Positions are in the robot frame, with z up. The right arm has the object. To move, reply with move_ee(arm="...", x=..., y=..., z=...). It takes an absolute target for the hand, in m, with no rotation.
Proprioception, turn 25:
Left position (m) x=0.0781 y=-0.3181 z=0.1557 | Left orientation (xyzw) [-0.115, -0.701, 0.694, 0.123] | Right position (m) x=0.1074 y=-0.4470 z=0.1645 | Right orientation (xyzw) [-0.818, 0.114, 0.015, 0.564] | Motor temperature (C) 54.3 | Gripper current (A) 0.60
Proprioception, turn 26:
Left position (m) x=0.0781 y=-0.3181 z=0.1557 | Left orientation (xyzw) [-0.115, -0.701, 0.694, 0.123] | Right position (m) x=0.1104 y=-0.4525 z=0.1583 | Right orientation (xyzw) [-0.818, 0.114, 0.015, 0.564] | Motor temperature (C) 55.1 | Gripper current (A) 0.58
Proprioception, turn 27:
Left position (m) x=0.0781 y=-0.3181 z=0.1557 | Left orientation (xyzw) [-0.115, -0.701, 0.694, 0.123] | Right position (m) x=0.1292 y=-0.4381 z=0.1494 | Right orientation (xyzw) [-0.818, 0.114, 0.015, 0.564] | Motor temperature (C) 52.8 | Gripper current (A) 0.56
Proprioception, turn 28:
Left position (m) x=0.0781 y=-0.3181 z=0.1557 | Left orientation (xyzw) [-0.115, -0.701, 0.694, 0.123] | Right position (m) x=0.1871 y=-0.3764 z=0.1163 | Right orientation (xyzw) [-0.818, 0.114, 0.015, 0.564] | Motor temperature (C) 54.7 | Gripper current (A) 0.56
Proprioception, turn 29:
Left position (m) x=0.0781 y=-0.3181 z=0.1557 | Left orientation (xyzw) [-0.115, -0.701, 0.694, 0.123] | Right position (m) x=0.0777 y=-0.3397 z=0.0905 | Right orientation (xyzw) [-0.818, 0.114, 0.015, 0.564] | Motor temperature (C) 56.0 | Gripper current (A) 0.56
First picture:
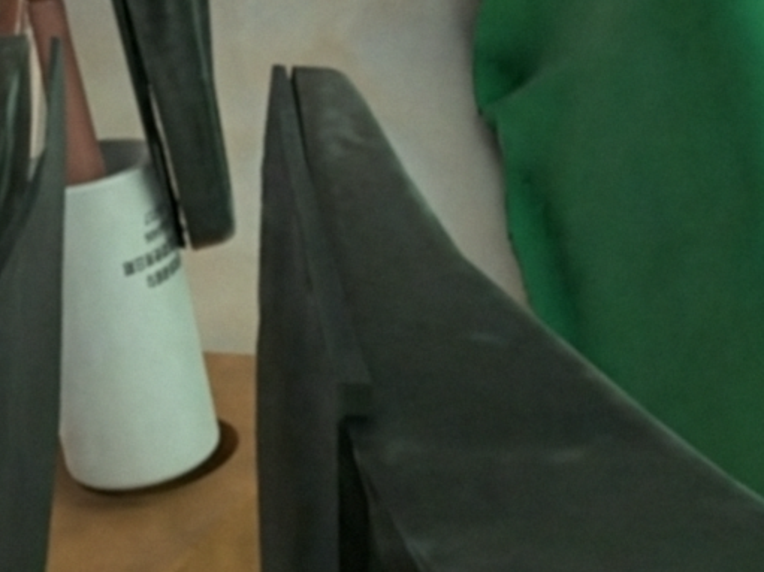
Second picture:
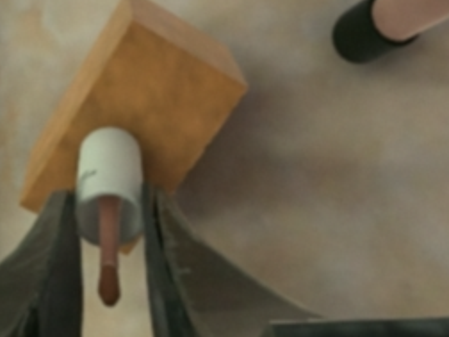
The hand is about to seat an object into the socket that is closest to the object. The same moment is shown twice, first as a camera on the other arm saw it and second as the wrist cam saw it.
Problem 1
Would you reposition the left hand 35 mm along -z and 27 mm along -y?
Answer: move_ee(arm="left", x=0.0781, y=-0.3451, z=0.1207)
